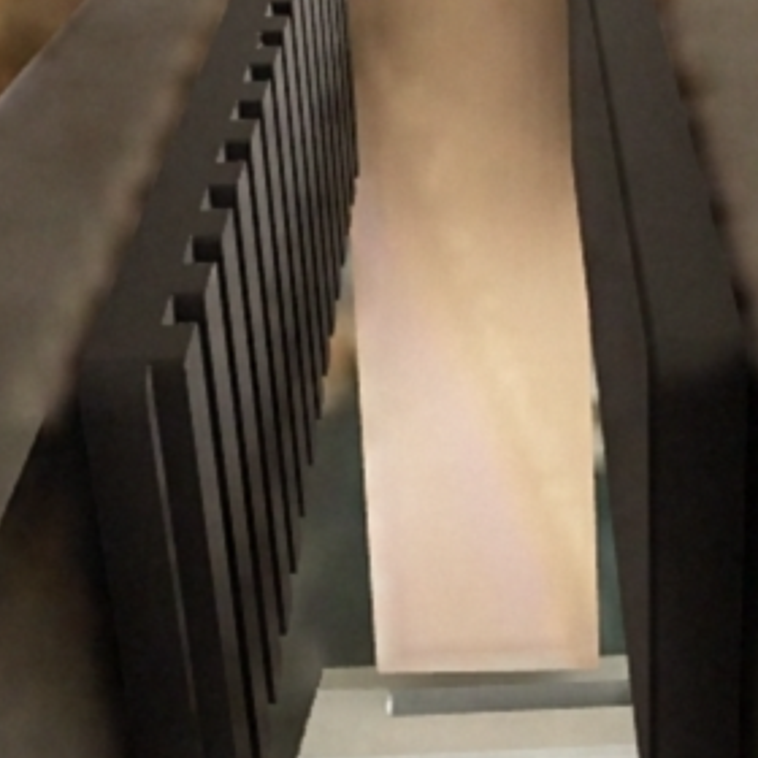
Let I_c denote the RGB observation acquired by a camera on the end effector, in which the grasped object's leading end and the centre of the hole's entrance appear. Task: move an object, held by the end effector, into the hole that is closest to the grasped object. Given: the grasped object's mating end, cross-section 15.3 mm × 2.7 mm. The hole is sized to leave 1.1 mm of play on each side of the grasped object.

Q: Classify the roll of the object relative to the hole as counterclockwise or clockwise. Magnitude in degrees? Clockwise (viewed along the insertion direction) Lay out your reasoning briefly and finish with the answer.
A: Across its leading end, its midline runs from x=379, y=669 to x=598, y=660
Matched to the hole, that would run from x=379, y=671 to x=598, y=659
So it's rolled about 2° clockwise
Answer: 2 degrees clockwise
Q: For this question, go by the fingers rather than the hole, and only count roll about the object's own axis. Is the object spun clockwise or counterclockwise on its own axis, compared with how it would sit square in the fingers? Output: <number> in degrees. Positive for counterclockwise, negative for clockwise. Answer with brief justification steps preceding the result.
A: Across its leading end, its midline runs from x=379, y=669 to x=598, y=660
Square in the fingers, that would run from x=379, y=671 to x=598, y=659
So it's rolled about 2° clockwise
Answer: -2
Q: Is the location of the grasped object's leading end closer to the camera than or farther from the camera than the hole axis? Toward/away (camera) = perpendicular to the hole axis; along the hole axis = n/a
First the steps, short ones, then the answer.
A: Leading end at x=489, y=665, hole at x=517, y=697
Gap along the axis ≈ 1.7 mm
Pushed straight in, it lands at x=490, y=688
Its miss has a component of 10.1 px farther from the camera
Scale that way ≈ 5.35 px/mm
Offset = 10.1 / 5.35 = 1.9 mm
Answer: farther
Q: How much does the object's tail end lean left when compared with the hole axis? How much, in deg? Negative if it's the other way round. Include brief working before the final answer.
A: Leading end at x=489, y=665
30 mm back along its center line: x=472, y=238
If it were straight, that would be at x=477, y=234
The difference has a component of 4.7 px left
At about 15.05 px/mm, that's 4.7 / 15.05 = 0.3 mm
Its tail end leans asin(0.3 / 30) = 1° that way, so its leading end points right
Answer: +1
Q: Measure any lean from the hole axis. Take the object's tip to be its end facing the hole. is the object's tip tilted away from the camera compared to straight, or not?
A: yes
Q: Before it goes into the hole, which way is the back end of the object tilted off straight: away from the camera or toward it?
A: The back end is tilted 3° toward the camera.
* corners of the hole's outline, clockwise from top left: x=390, y=690, x=642, y=678, x=648, y=705, x=385, y=717
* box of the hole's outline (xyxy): [385, 678, 648, 717]
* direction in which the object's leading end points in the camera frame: [0.02, 0.98, 0.17]
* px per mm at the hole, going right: 14.7
